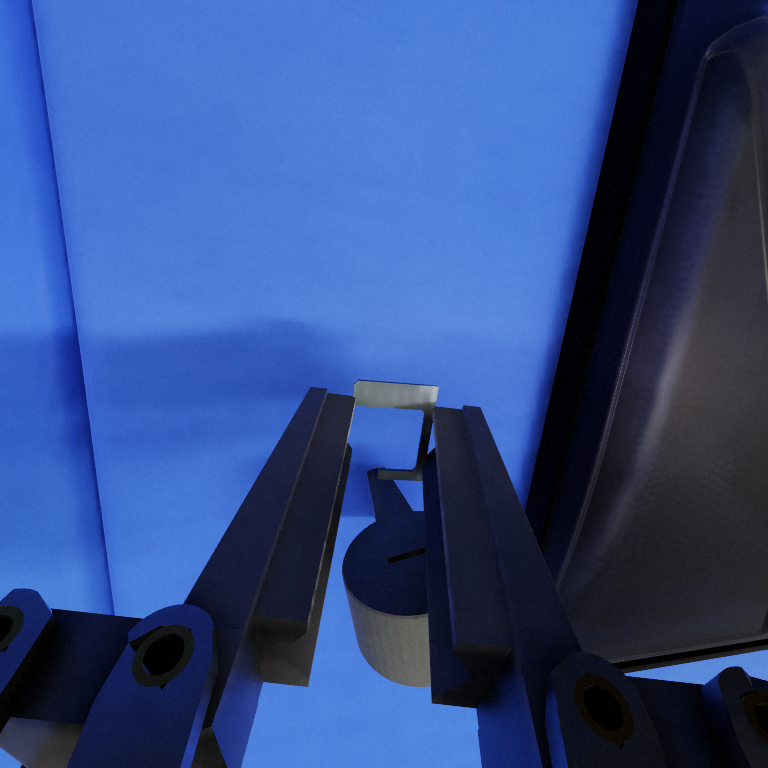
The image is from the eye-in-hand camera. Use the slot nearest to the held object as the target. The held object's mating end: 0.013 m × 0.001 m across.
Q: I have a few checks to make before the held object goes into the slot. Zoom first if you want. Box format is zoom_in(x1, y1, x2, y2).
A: zoom_in(280, 330, 530, 580)
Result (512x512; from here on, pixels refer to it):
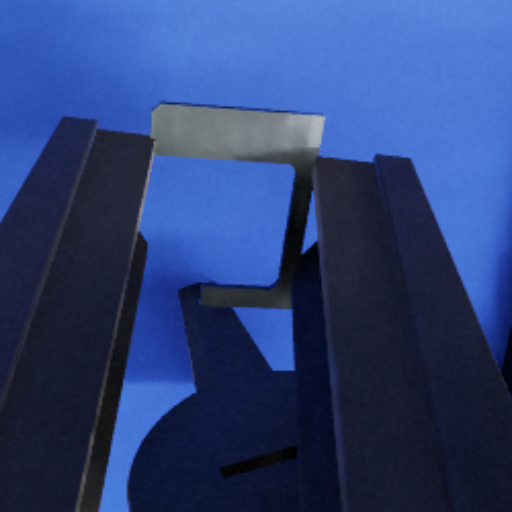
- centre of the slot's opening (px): (268, 459)
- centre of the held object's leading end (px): (245, 305)
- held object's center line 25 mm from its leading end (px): (270, 140)

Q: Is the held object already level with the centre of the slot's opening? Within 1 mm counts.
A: no
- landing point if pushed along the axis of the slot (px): (268, 451)

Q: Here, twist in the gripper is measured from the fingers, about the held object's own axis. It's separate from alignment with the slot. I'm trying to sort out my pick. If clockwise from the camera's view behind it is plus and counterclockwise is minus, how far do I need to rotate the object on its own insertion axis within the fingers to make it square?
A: 7°

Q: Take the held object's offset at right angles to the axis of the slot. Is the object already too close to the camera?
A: No

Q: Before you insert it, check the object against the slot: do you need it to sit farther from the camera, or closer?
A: Closer

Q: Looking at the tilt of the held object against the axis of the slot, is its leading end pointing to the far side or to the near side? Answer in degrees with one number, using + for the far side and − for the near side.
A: 3

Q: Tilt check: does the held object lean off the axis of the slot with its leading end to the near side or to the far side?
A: far side

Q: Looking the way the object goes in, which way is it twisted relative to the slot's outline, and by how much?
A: Clockwise, 7°

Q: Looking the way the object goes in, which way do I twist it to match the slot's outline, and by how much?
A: Counterclockwise, 7°

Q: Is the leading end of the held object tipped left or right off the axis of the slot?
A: left
